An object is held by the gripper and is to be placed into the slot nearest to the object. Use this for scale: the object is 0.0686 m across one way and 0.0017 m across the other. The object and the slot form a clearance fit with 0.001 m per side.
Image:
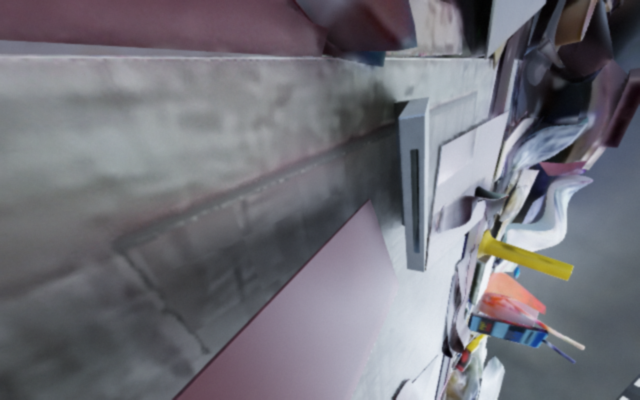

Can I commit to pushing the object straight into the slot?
No. Swing the object's back end 9.7 degrees right and 3.9 degrees to the far side, pivoting on its leading end. Turn it 12.7 degrees clockwise, as seen from its back end. Shift the object 11.9 mm right and 28.6 mm to the near side. Then push it straight in.
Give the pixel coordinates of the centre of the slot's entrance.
[415, 208]
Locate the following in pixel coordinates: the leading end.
[385, 244]
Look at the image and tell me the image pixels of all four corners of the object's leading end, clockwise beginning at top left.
[368, 198], [371, 198], [399, 285], [397, 285]
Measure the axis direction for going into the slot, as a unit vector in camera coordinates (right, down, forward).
[0.44, -0.53, 0.72]
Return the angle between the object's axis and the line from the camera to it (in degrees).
43.7
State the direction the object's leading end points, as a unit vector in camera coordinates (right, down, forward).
[0.59, -0.43, 0.68]
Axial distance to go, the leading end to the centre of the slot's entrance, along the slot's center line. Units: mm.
6.8 mm
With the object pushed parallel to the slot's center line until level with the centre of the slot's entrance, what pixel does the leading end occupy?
[387, 238]
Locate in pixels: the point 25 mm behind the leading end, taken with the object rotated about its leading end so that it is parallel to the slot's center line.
[376, 275]
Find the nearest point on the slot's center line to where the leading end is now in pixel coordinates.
[414, 215]
